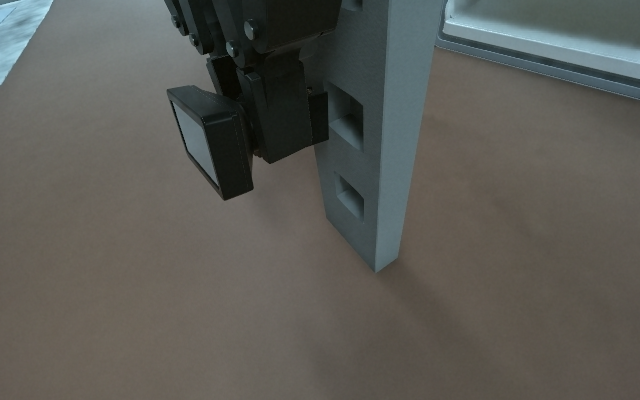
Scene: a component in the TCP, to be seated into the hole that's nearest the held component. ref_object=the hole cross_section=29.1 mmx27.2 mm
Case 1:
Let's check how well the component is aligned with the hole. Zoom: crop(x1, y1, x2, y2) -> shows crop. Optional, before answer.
crop(200, 0, 480, 280)
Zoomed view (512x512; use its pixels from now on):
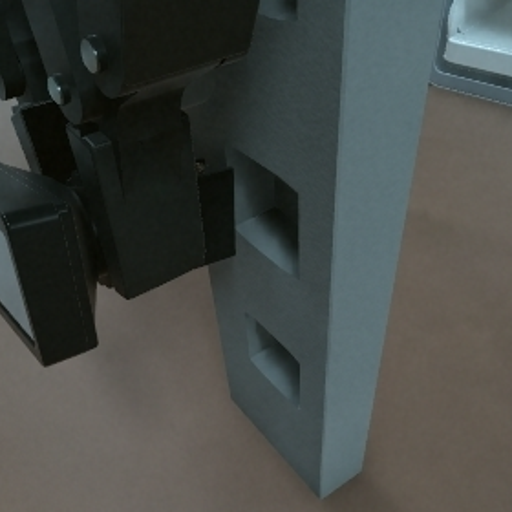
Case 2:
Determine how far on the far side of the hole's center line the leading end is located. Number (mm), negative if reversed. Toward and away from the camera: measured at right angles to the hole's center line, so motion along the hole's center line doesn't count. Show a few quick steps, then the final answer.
Leading end at [205, 201], hole at [262, 212]
Gap along the axis ≈ 5.7 mm
Pushed straight in, it lands at [223, 192]
Its miss has a component of 27.1 px to the far side
Scale that way ≈ 1.68 px/mm
Offset = 27.1 / 1.68 = 16.1 mm
So: 16.1
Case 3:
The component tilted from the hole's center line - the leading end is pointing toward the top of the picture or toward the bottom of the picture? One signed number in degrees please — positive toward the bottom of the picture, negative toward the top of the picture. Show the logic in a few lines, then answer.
Leading end at [205, 201]
50 mm back along its center line: [26, 249]
If it were straight, that would be at [36, 284]
The difference has a component of 33.6 px toward the top of the picture
At about 4.41 px/mm, that's 33.6 / 4.41 = 7.6 mm
Its rear end leans asin(7.6 / 50) = 9° that way, so its leading end points toward the bottom of the picture
So: 9
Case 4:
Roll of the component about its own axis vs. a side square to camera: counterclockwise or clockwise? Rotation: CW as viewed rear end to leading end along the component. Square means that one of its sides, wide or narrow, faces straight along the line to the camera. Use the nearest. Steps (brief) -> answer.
Across its leading end, its midline runs from [203, 157] to [207, 241]
Square to the camera, that would run from [194, 157] to [216, 243]
So it's rolled about 21° clockwise
So: clockwise
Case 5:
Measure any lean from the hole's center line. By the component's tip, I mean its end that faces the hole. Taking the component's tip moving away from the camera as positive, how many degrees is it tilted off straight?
10°
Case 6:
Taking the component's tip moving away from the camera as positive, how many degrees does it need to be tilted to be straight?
-10°
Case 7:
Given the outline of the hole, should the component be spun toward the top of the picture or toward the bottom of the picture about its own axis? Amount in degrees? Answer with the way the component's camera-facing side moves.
11° down
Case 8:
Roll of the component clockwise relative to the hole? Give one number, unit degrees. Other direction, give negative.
-11
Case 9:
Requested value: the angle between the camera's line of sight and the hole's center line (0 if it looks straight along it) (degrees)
63
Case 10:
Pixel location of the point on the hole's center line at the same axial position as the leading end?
[243, 222]
